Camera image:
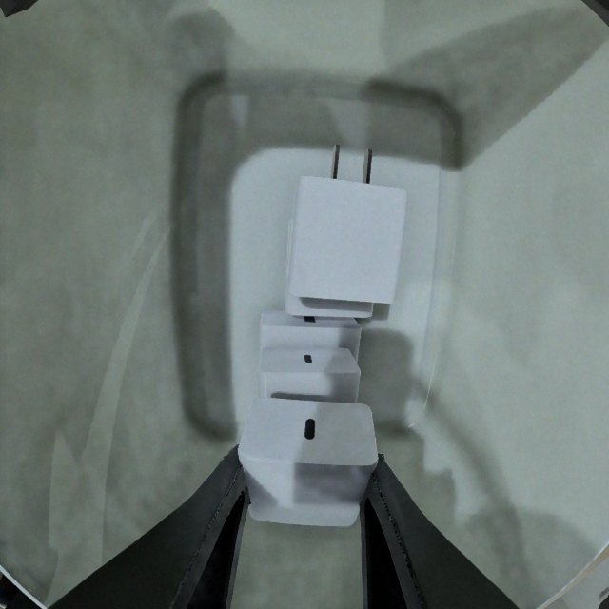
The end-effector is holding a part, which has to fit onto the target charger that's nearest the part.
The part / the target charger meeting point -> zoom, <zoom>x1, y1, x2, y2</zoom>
<zoom>180, 280, 430, 530</zoom>
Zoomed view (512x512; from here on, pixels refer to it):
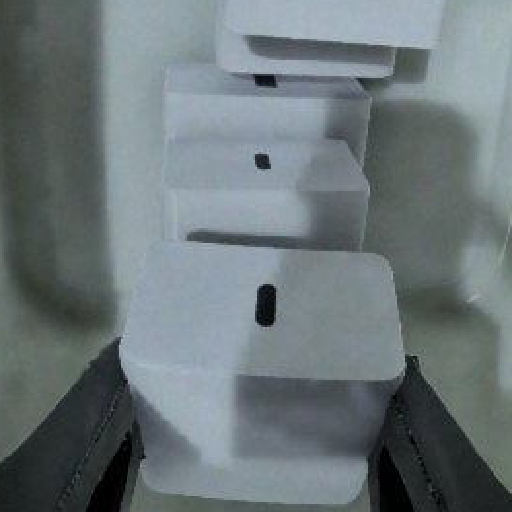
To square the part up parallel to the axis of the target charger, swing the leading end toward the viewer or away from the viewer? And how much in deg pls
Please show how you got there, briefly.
Leading end at (263, 328)
20 mm back along its center line: (256, 419)
If it were straight, that would be at (273, 405)
The difference has a component of 14.2 px away from the viewer
At about 4.12 px/mm, that's 14.2 / 4.12 = 3.4 mm
Its back end leans asin(3.4 / 20) = 10° that way, so its leading end points toward the viewer
Final answer: Away, 10°
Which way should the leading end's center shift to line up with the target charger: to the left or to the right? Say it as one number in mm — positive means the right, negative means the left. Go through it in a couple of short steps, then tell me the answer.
Leading end at (263, 328), target charger at (263, 285)
Gap along the axis ≈ 13.1 mm
Pushed straight on, it lands at (257, 287)
Its miss has a component of 5.7 px to the left
Scale that way ≈ 5.05 px/mm
Offset = 5.7 / 5.05 = 1.1 mm
Final answer: 1.1
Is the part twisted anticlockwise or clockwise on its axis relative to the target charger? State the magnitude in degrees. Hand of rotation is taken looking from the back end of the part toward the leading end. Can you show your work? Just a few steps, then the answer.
Across its leading end, its midline runs from (159, 319) to (366, 332)
Matched to the target charger, that would run from (159, 319) to (366, 332)
So it's rolled about 0°
Final answer: 0°
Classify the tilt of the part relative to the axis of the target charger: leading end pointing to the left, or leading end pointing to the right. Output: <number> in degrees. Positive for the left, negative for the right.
-9
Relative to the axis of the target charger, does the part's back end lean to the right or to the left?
Left
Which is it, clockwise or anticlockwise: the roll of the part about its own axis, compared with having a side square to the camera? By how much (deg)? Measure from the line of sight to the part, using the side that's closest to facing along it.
Clockwise, 1°
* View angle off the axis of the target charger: 36°
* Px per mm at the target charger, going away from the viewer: 4.0
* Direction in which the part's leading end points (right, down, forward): [0.06, -0.42, 0.90]
